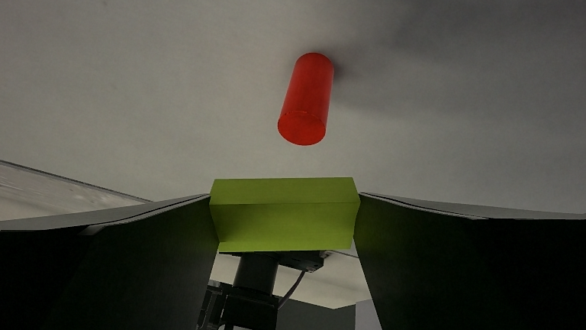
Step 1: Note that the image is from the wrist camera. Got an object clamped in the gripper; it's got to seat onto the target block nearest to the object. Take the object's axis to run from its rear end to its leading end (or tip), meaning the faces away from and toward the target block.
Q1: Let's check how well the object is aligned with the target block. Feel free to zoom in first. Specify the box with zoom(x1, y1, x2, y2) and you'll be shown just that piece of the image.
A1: zoom(150, 50, 370, 270)
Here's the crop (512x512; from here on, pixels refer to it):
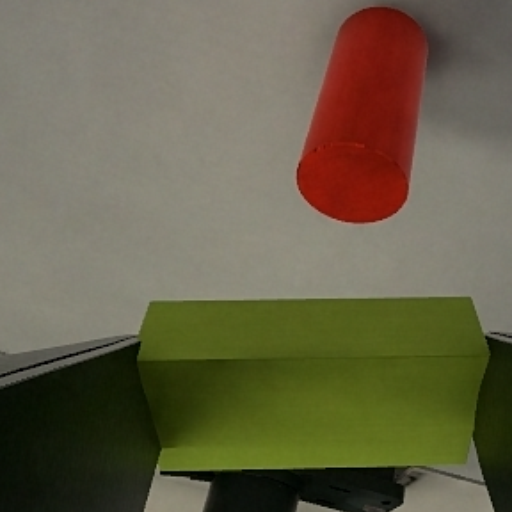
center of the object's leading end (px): (312, 356)
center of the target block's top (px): (351, 187)
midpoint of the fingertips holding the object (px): (312, 331)
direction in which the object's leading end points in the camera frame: [-0.03, -0.60, 0.80]
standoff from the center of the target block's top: 43 mm
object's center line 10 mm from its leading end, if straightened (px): (300, 411)
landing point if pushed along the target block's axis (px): (352, 174)
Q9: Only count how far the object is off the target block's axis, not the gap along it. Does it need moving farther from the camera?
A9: Yes.
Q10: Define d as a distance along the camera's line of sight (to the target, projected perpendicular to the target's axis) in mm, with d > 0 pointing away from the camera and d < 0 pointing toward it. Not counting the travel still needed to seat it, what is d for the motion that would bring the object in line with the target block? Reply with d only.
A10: 4
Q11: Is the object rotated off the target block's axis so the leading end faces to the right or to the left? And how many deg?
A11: 8.9 degrees left
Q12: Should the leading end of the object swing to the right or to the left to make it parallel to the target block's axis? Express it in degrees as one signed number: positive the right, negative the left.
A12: 8.9
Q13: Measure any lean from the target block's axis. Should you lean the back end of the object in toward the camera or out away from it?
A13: away
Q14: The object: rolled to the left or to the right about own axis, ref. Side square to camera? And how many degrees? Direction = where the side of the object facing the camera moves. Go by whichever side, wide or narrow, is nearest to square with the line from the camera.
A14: 0.8 degrees left
